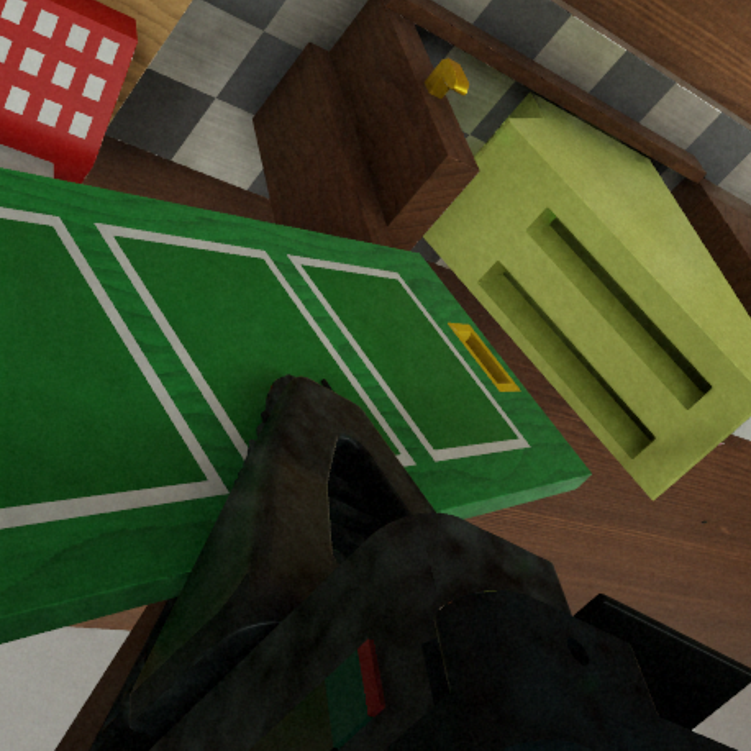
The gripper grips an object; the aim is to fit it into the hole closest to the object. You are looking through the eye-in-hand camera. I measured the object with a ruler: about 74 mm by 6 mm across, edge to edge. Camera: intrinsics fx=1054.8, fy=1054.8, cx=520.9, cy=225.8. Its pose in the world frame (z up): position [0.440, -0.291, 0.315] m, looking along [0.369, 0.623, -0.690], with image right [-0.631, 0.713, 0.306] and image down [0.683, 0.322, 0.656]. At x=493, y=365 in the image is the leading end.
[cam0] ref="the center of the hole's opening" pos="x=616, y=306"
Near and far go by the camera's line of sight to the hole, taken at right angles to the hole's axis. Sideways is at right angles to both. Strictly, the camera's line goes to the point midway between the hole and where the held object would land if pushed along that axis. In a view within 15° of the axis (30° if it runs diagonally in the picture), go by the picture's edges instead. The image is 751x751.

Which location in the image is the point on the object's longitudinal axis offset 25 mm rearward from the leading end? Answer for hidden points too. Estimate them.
x=446, y=364
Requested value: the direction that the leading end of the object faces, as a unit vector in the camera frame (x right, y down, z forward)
[0.41, 0.13, 0.90]
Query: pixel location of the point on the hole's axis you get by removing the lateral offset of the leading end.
x=499, y=365
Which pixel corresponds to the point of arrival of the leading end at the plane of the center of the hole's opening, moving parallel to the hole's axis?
x=611, y=306
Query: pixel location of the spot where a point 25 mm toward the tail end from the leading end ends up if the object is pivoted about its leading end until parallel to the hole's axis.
x=446, y=389
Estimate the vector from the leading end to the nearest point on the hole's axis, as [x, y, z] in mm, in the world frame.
[-1.4, 0.6, 0.9]
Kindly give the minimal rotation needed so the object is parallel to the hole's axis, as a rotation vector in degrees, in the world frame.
[-9, 5, 8]
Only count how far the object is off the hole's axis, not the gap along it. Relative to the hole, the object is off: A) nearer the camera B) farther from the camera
B
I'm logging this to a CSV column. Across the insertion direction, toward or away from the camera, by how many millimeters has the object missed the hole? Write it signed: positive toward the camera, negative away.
-1.6
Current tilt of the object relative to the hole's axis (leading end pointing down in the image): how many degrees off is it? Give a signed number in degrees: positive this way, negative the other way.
12
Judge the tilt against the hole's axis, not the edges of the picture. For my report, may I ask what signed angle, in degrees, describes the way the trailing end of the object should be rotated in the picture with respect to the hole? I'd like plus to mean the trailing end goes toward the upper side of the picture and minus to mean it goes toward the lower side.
-12°
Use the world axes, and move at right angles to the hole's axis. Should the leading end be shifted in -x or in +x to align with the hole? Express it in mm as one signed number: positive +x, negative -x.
-1.4
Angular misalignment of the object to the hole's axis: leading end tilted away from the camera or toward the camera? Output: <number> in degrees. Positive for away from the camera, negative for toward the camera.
6
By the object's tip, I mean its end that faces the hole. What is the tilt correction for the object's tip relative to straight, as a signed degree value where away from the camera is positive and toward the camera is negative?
-6°
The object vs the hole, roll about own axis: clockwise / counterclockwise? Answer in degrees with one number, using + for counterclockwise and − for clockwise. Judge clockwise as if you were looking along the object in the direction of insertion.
1
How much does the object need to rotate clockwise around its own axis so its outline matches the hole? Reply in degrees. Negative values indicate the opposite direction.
1
